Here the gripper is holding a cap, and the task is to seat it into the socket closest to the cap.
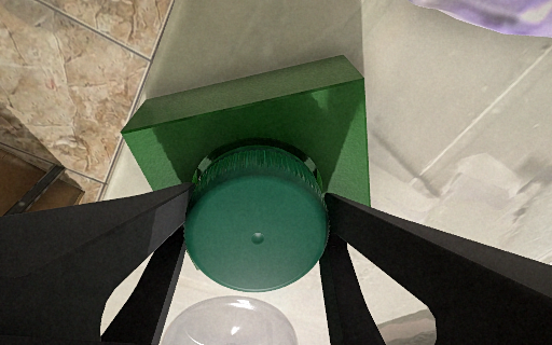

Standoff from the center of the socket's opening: 5.4 mm
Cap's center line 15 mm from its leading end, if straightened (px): (257, 239)
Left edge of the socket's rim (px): (191, 195)
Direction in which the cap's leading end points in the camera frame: [-0.07, -0.36, 0.93]
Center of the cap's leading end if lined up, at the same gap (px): (257, 205)
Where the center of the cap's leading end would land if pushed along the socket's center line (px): (257, 196)
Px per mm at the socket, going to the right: 2.9
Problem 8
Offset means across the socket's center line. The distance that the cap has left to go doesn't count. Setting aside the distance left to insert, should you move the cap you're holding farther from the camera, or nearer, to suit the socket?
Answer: Nearer
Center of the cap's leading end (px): (257, 206)
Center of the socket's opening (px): (257, 195)
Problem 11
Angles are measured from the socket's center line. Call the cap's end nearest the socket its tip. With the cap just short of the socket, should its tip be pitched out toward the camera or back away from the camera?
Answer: Out toward the camera
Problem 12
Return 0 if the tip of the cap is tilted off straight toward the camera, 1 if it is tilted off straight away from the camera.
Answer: 1
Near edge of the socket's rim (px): (257, 137)
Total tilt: 13°
